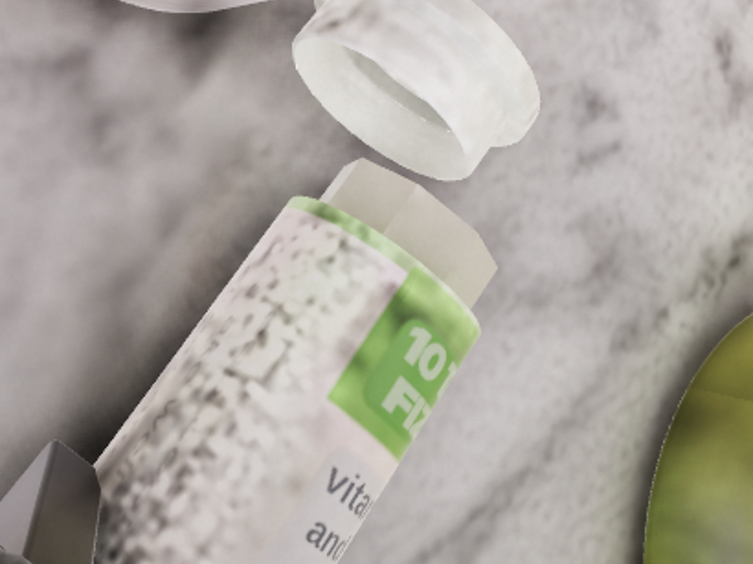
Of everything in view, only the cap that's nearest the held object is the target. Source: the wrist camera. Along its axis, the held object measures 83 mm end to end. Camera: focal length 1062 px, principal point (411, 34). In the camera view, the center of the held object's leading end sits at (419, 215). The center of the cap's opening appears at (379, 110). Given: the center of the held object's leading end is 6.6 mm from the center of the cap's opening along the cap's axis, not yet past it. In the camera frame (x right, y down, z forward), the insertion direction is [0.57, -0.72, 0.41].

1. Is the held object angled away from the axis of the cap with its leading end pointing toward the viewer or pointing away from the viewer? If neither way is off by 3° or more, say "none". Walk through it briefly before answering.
If it were straight, the held object would be seen about 73° from end-on
It's seen about 75° from end-on
Its back end leans 75 - 73 = 2° away from the viewer, so its leading end points toward the viewer
So: none
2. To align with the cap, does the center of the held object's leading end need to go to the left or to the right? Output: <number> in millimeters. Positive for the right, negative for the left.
-12.2
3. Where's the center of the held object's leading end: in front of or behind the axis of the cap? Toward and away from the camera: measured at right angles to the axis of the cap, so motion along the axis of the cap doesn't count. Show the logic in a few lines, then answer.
Leading end at (419, 215), cap at (379, 110)
Gap along the axis ≈ 6.6 mm
Pushed straight in, it lands at (447, 176)
Its miss has a component of 10.8 px away from the viewer
Scale that way ≈ 2.57 px/mm
Offset = 10.8 / 2.57 = 4.2 mm
So: behind
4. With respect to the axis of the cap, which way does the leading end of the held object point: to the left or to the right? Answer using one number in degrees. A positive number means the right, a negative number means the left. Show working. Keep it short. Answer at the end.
Leading end at (419, 215)
30 mm back along its center line: (279, 418)
If it were straight, that would be at (276, 415)
The difference has a component of 4.0 px to the right
At about 8.52 px/mm, that's 4.0 / 8.52 = 0.5 mm
Its back end leans asin(0.5 / 30) = 1° that way, so its leading end points to the left
So: -1
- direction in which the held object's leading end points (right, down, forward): [0.56, -0.73, 0.39]
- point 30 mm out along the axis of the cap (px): (231, 301)
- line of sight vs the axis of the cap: 70°
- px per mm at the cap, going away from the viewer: 2.7
